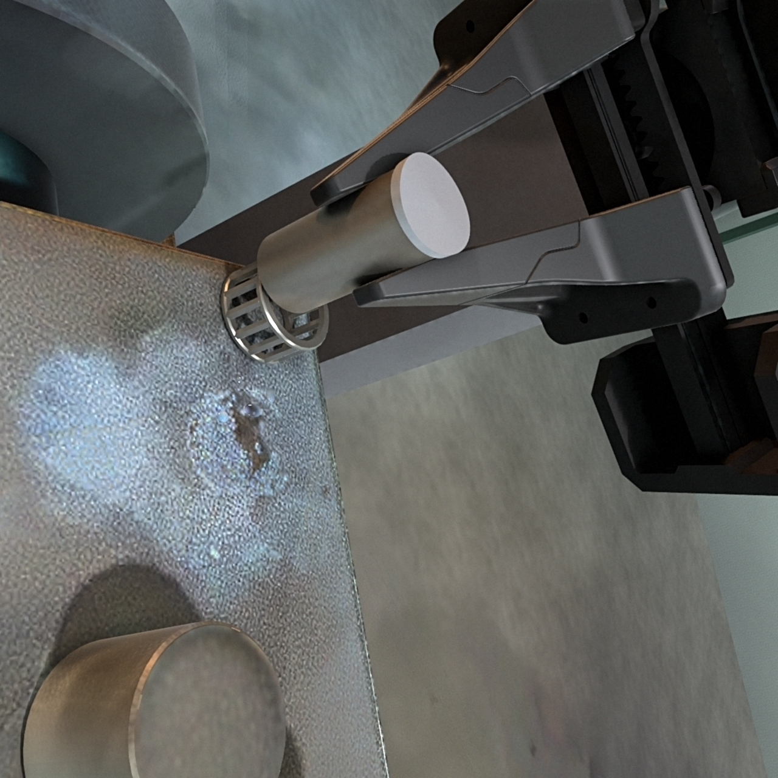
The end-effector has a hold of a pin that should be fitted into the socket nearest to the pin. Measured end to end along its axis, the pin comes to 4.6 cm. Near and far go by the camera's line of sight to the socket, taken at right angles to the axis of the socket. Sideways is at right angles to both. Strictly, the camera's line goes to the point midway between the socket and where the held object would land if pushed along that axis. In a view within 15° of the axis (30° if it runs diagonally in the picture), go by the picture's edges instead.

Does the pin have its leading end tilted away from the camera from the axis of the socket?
yes
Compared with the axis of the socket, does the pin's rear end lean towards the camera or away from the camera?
towards
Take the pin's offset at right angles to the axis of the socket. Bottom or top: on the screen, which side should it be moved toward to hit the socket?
bottom
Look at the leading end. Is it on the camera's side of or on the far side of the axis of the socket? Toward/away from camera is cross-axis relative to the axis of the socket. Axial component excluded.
camera's side
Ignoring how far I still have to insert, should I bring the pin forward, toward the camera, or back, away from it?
I should bring it back.
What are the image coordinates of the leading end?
(288, 273)
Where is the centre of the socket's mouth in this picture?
(296, 300)
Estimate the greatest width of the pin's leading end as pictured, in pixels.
85
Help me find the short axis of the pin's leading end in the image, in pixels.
58
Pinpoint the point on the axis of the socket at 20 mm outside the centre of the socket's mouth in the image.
(362, 271)
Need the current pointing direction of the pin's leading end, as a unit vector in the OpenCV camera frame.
[-0.73, 0.22, 0.65]
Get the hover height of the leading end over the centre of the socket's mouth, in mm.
2.0
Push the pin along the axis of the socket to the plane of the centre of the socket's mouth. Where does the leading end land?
(282, 276)
